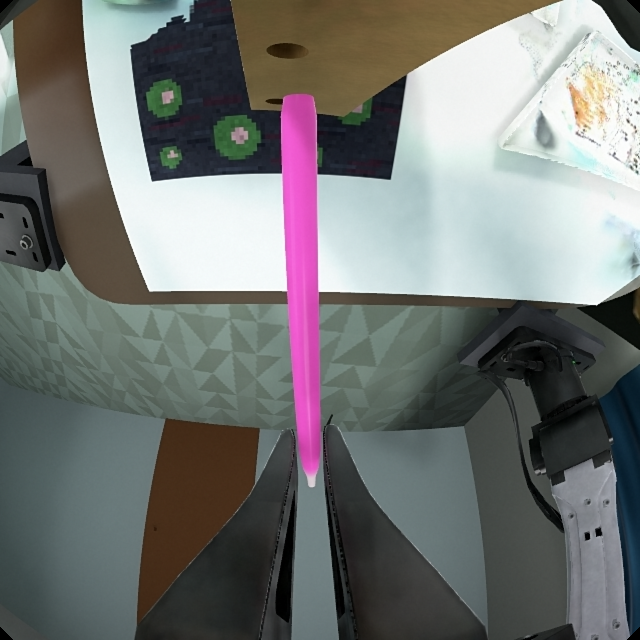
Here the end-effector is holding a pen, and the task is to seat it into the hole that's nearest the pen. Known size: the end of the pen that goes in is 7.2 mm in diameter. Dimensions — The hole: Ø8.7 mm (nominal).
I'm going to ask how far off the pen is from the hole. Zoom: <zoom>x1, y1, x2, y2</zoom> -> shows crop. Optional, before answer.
<zoom>200, 20, 410, 230</zoom>
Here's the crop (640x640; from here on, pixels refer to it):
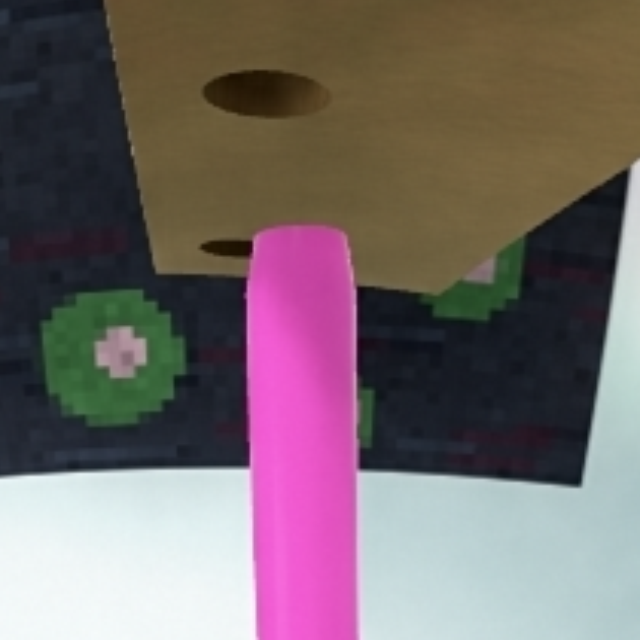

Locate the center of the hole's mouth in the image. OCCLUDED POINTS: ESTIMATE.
(267, 95)

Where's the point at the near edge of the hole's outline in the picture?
(268, 70)

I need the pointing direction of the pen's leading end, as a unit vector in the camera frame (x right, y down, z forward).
[-0.01, -0.89, -0.46]

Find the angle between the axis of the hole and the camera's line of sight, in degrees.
66°

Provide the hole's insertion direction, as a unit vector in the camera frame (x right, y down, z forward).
[0.08, -0.90, -0.43]

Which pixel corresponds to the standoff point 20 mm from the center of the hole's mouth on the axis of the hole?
(242, 357)

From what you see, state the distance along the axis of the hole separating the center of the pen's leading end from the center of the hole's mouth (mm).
11.1 mm

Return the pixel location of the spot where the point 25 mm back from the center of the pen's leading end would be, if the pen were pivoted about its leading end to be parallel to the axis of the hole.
(273, 589)

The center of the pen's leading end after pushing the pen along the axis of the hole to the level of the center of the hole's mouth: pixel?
(313, 96)

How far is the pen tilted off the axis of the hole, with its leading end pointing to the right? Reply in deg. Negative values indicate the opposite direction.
-5

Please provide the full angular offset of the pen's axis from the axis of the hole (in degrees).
5°
